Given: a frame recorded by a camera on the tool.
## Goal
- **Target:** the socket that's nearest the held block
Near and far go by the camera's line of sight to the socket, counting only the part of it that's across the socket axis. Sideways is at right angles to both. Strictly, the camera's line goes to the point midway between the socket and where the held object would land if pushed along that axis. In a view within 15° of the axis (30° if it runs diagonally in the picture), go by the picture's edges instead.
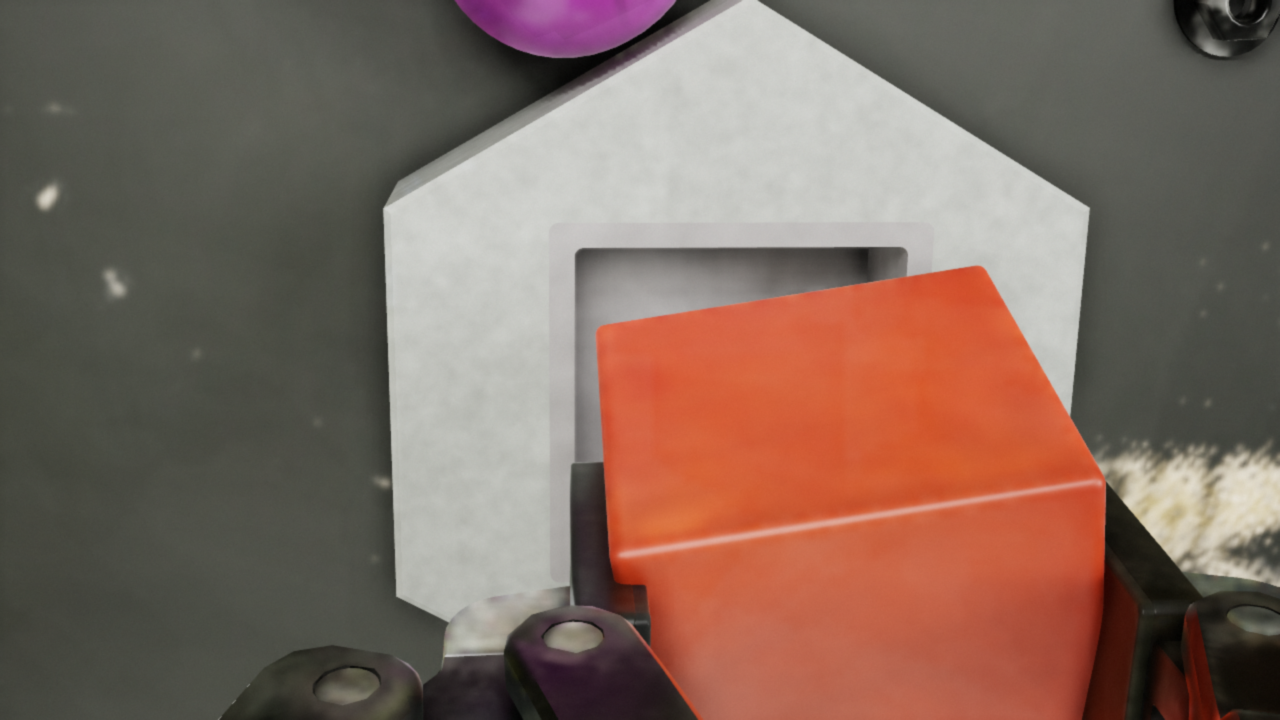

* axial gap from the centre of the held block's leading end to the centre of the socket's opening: 33.1 mm
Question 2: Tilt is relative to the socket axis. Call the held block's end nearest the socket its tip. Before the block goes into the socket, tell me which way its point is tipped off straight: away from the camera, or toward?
Toward
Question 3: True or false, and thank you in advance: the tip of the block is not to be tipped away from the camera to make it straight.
False
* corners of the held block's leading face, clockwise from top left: (593, 322), (984, 260), (993, 562), (649, 615)
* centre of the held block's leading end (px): (805, 449)
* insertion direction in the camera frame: [-0.08, -0.26, 0.96]
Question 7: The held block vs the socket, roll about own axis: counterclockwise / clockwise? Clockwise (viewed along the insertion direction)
counterclockwise
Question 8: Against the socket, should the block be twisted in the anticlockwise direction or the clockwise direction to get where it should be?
clockwise
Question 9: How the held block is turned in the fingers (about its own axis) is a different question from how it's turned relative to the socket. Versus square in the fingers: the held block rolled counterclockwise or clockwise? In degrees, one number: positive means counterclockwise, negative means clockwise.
9
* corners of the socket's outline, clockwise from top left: (574, 247), (908, 246), (889, 553), (574, 559)
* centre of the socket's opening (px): (738, 406)
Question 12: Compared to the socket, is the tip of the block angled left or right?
Right.
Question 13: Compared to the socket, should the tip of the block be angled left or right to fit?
Left.
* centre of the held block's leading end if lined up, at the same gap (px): (776, 482)
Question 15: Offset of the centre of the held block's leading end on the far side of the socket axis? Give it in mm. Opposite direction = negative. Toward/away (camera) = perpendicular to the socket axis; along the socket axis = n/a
-2.0
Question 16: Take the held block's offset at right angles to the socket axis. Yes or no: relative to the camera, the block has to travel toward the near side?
No
